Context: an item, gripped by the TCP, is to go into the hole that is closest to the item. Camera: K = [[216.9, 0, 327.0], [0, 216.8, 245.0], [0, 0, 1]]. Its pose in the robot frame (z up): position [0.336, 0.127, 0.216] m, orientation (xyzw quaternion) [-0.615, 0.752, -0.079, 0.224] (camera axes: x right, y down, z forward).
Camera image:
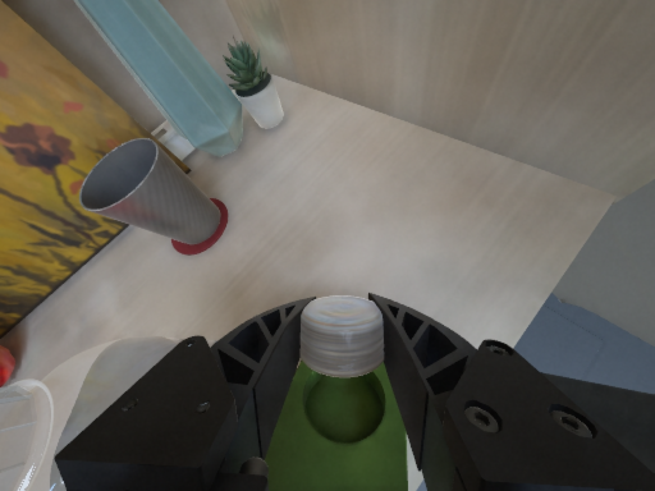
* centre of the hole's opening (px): [343, 393]
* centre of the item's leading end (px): [342, 349]
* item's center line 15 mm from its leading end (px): [341, 319]
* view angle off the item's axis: 59 degrees
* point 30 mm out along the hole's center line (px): [343, 353]
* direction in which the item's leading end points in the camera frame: [0.02, 1.00, 0.09]
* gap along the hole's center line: 33.3 mm
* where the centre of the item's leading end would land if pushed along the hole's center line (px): [342, 394]
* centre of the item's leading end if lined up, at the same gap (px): [342, 348]
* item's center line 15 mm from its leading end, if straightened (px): [341, 324]
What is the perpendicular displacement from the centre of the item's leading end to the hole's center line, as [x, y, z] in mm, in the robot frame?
[0.4, -0.5, -0.5]
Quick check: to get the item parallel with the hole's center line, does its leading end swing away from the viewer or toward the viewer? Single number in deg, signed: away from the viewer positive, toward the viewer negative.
+17
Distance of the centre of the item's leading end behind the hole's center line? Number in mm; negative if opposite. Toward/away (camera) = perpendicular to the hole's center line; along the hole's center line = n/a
-0.6
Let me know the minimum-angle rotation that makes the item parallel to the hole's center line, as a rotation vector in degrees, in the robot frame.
[-3, -17, -3]
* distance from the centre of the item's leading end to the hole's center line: 0.7 mm
